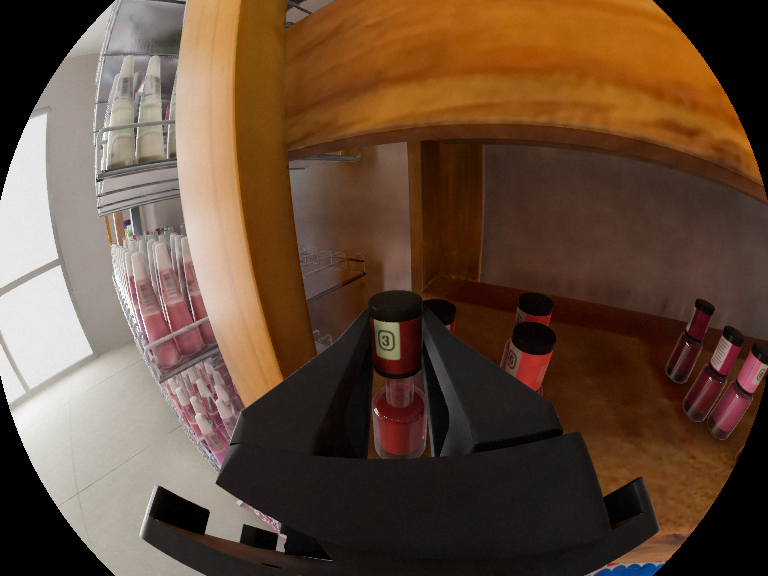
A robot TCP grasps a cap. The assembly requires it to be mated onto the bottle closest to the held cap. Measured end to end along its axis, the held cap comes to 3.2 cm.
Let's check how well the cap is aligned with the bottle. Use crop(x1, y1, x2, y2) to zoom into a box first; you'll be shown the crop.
crop(320, 260, 470, 410)
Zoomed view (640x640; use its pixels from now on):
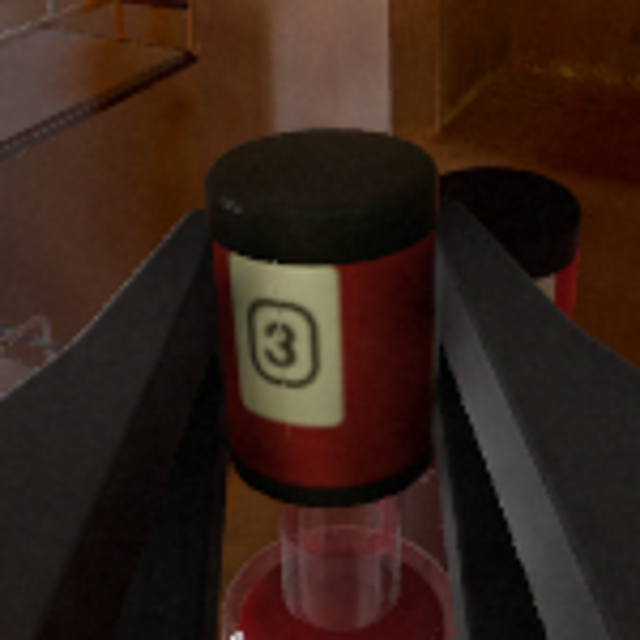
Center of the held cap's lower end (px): (332, 446)
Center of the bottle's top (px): (340, 517)
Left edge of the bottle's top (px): (279, 518)
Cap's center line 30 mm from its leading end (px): (321, 181)
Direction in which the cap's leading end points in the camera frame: [0.06, 0.95, 0.31]
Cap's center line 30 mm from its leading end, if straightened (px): (326, 191)
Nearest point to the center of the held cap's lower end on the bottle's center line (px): (339, 456)
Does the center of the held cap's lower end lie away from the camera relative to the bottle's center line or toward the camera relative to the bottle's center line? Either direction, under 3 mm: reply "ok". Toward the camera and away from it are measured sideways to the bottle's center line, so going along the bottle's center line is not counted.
ok
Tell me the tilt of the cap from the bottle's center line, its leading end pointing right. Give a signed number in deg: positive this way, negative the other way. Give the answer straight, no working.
1
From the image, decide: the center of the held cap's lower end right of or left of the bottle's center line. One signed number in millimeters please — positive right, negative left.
-1
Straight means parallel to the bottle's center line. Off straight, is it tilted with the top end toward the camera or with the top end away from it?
Top away
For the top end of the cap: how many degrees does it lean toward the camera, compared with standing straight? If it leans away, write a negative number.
-5°
